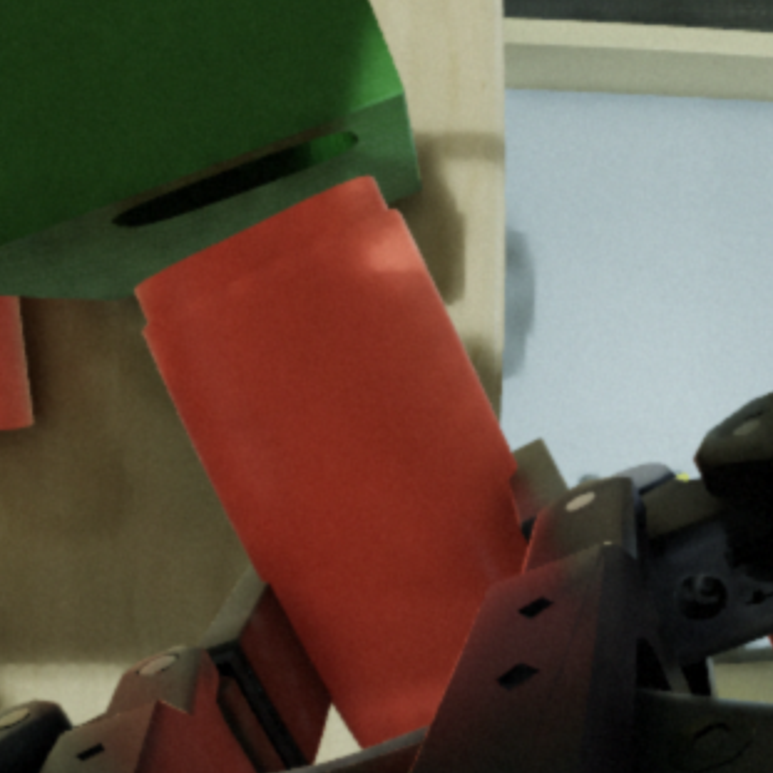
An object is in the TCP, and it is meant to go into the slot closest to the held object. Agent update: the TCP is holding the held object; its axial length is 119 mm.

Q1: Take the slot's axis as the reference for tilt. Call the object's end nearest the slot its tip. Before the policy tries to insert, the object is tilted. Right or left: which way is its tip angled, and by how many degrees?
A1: Left, 5.8 degrees

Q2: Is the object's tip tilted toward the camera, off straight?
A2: No.

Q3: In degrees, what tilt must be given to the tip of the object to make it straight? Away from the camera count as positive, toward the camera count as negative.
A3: -1.5°

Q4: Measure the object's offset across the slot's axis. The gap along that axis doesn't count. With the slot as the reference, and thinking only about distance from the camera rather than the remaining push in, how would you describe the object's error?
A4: Closer to the camera than the target

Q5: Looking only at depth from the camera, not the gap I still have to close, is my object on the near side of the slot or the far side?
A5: It's on the near side.

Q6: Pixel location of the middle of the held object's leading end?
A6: (254, 236)

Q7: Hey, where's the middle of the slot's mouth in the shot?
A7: (234, 182)

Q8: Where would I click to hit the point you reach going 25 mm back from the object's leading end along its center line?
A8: (324, 387)

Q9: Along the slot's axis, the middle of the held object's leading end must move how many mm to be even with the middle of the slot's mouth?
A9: 11.3 mm

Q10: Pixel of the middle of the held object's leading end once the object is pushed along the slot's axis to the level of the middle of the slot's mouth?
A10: (231, 167)

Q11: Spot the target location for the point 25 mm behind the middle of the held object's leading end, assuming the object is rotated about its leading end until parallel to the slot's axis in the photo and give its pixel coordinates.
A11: (308, 393)

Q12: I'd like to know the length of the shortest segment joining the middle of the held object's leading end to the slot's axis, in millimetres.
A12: 10.7
